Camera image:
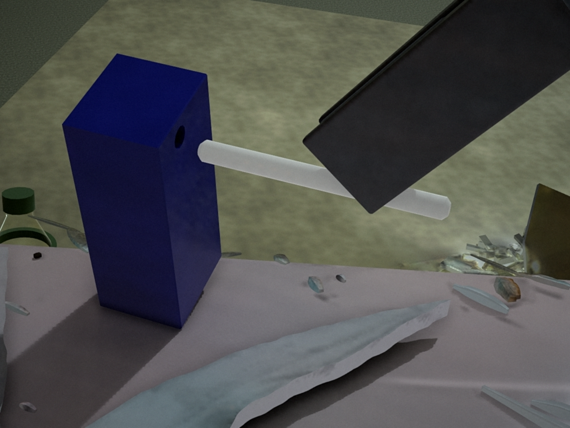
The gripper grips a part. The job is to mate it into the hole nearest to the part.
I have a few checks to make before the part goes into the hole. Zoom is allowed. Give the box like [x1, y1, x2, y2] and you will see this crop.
[150, 80, 290, 220]
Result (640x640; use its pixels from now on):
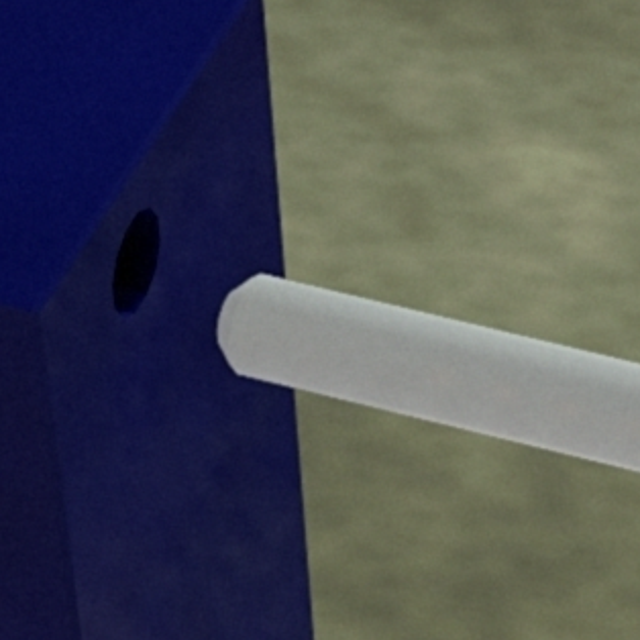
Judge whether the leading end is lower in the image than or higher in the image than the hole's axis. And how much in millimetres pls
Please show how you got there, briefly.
Leading end at (229, 319), hole at (136, 262)
Gap along the axis ≈ 7.6 mm
Pushed straight in, it lands at (128, 293)
Its miss has a component of 32.2 px down in the image
Scale that way ≈ 14.54 px/mm
Offset = 32.2 / 14.54 = 2.2 mm
Answer: 2.2 mm lower
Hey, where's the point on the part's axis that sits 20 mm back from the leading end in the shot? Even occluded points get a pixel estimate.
(501, 384)
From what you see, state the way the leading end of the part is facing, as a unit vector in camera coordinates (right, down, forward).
[-0.94, -0.24, 0.26]
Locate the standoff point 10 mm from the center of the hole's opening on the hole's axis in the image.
(270, 295)
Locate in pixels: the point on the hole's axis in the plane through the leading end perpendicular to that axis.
(237, 287)
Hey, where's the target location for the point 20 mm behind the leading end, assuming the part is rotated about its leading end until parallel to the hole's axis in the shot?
(501, 386)
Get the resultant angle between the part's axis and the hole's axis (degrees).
1
